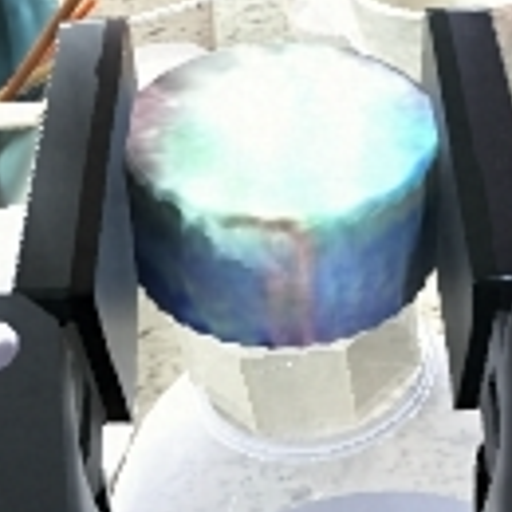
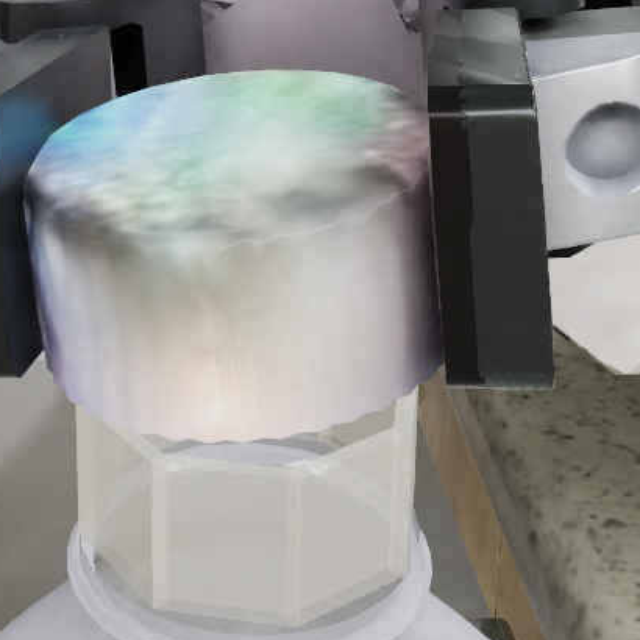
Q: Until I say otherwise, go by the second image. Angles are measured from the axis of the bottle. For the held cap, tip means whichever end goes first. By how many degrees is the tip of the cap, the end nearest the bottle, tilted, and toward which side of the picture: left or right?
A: 7° to the right
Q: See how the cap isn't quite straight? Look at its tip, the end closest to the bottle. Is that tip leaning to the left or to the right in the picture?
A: Right
